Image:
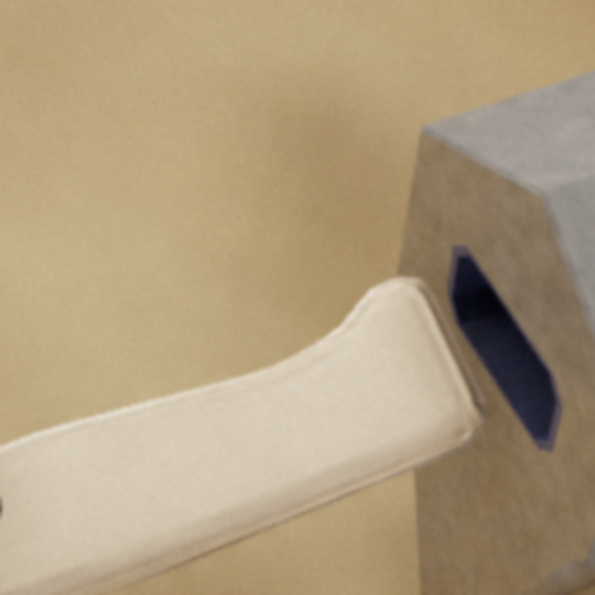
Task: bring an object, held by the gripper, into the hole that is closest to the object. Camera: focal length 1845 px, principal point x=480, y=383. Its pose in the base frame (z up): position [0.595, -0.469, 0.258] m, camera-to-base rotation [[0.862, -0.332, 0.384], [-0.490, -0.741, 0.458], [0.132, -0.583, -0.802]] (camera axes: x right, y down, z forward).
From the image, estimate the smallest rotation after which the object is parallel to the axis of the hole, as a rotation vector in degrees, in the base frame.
[0, 4, 2]
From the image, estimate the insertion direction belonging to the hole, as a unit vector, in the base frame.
[1.00, 0.00, 0.00]
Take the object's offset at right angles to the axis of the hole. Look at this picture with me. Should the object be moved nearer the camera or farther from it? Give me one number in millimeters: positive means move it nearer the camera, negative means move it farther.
+2 mm
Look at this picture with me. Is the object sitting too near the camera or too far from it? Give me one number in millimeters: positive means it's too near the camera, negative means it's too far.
-2 mm
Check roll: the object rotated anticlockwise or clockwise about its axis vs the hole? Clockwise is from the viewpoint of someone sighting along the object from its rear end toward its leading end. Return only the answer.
Clockwise
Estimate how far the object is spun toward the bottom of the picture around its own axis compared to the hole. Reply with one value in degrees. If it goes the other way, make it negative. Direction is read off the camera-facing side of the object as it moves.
16.6
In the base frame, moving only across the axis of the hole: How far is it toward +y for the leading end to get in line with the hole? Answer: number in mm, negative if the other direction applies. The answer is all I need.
-2
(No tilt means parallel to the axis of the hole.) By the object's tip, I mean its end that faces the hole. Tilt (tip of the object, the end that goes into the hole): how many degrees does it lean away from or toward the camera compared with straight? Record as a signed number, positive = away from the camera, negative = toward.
-4.2°
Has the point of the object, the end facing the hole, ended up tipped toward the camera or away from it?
Toward the camera
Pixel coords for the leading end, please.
x=454, y=355
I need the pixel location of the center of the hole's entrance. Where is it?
x=502, y=347
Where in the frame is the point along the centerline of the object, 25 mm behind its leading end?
x=260, y=429
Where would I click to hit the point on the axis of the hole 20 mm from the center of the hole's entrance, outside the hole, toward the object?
x=353, y=404
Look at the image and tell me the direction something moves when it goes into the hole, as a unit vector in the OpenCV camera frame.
[0.86, -0.33, 0.38]
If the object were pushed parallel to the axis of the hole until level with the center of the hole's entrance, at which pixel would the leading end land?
x=493, y=340
